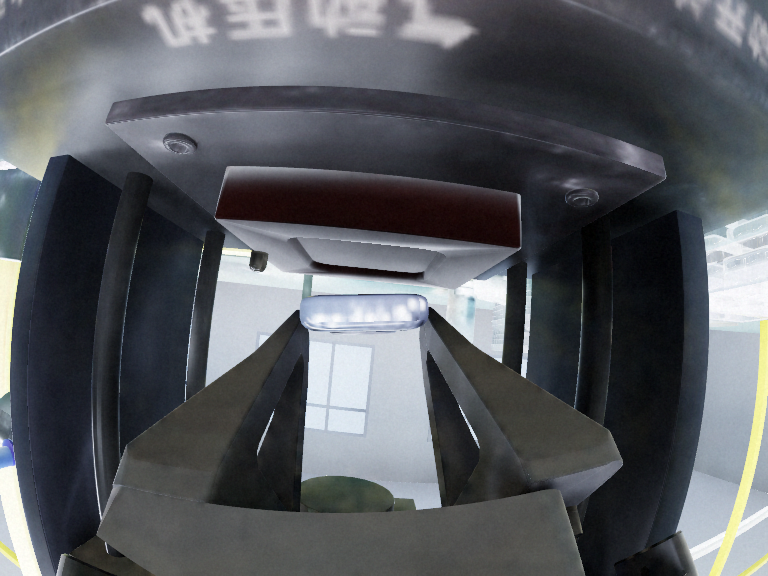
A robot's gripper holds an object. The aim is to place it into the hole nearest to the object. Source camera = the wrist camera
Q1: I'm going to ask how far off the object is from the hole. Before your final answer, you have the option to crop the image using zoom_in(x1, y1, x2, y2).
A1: zoom_in(210, 110, 520, 420)
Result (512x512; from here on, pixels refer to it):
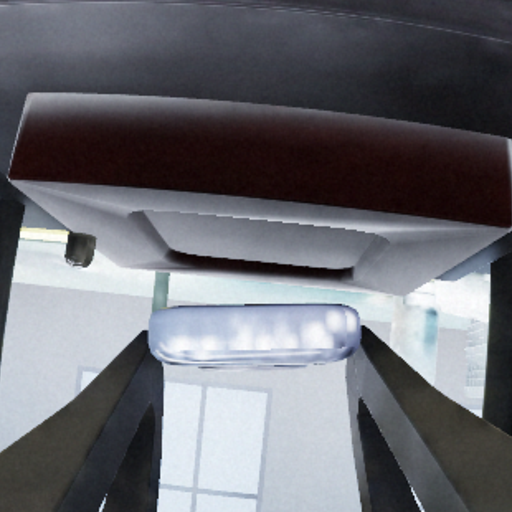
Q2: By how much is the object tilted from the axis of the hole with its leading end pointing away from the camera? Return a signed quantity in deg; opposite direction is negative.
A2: -1
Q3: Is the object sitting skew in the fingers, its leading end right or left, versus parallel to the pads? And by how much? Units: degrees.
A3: 0 degrees
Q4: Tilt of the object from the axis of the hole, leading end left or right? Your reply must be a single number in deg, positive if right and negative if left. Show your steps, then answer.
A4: Leading end at (252, 314)
10 mm back along its center line: (253, 363)
If it were straight, that would be at (247, 363)
The difference has a component of 6.2 px right
At about 4.92 px/mm, that's 6.2 / 4.92 = 1.3 mm
Its tail end leans asin(1.3 / 10) = 7° that way, so its leading end points left
Answer: -7
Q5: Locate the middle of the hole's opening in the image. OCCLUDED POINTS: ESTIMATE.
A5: (258, 252)
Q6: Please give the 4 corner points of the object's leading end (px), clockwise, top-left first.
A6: (142, 304), (368, 300), (327, 320), (170, 323)
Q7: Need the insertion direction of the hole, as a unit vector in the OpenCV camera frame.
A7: [0.10, -0.98, 0.14]
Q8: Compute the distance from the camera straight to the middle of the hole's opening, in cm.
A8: 12.2 cm
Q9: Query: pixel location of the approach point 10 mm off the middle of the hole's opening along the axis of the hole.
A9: (253, 300)
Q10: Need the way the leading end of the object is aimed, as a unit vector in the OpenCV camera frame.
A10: [-0.03, -0.99, 0.12]
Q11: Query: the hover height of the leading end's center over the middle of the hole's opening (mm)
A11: 12.8 mm
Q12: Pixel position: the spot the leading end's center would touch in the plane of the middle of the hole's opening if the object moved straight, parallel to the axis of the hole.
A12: (258, 253)
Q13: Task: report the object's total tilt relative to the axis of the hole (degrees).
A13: 7 degrees
